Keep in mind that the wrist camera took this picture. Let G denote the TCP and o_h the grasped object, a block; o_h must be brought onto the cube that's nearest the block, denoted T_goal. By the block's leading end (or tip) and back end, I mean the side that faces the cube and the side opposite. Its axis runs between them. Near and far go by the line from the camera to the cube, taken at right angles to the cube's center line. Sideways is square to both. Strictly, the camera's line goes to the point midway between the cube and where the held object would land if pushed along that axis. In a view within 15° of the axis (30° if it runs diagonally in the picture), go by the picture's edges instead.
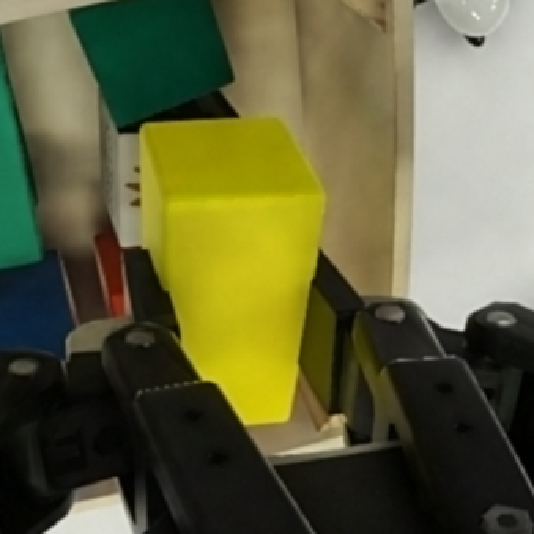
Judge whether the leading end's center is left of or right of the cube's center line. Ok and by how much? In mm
0.0 mm
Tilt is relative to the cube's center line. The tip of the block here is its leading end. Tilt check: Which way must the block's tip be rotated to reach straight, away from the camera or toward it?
The tip must be rotated 2° away from the camera.
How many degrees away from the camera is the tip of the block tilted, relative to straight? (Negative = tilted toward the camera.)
-2°
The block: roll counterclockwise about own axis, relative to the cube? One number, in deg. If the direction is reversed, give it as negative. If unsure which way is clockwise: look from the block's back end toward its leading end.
2
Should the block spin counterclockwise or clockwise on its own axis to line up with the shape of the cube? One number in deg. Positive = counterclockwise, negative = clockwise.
-2
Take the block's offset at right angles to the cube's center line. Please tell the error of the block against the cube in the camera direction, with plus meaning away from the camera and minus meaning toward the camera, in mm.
+3.9 mm
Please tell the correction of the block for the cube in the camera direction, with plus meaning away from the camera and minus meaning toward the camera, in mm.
-3.9 mm
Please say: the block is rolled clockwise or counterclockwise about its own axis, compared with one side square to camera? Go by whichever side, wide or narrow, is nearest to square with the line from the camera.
Clockwise
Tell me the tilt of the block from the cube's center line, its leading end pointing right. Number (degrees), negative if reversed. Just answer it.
6
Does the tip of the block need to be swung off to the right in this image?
No.
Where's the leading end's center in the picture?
[207, 239]
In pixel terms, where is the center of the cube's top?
[183, 188]
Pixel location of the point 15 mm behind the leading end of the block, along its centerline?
[219, 282]
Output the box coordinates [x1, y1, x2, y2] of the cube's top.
[117, 124, 251, 250]
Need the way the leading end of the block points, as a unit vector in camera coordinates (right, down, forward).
[-0.06, -0.62, 0.78]
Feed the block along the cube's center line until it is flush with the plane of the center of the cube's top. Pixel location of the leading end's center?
[189, 201]
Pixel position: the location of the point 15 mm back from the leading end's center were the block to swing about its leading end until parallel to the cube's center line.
[226, 278]
